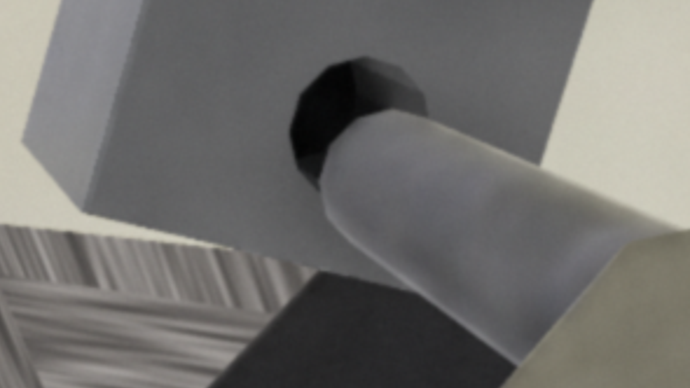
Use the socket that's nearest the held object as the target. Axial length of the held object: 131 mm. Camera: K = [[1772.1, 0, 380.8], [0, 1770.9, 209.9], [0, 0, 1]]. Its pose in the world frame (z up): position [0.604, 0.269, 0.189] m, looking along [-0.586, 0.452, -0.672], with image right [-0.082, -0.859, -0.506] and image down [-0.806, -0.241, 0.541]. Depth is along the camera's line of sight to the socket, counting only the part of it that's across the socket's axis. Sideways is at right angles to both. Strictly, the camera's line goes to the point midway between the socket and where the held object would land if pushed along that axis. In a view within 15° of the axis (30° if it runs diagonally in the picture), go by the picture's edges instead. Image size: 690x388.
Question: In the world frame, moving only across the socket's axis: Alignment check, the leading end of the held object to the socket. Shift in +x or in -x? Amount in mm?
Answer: 2 mm -x

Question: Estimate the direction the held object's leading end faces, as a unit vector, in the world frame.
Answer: [-0.38, 0.71, -0.59]

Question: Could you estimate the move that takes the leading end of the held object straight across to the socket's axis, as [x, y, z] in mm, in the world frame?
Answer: [-1.8, -3.8, -4.1]

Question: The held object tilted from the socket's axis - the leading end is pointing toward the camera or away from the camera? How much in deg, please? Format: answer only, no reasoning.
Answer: 5° away

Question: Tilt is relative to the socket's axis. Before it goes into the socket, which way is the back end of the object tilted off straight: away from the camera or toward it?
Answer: The back end is tilted 5° toward the camera.

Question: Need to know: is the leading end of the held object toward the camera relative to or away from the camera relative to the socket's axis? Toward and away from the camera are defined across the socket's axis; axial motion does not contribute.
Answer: Toward

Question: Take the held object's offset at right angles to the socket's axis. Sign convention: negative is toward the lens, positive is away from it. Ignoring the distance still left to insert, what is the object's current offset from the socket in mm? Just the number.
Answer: -5

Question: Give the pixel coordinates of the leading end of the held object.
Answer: [383, 177]

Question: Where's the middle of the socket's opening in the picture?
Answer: [361, 131]

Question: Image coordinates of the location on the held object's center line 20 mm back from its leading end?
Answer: [468, 226]

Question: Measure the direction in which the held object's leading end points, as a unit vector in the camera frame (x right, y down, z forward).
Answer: [-0.28, -0.18, 0.94]

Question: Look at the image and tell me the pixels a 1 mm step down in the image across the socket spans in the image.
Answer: 11.1

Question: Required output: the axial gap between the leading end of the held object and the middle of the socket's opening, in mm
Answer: 22

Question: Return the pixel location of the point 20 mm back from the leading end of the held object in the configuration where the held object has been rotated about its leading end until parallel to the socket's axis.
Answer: [486, 238]

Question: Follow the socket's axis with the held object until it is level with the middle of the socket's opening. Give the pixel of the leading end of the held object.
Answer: [299, 127]

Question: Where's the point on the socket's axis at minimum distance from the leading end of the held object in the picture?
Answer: [453, 180]
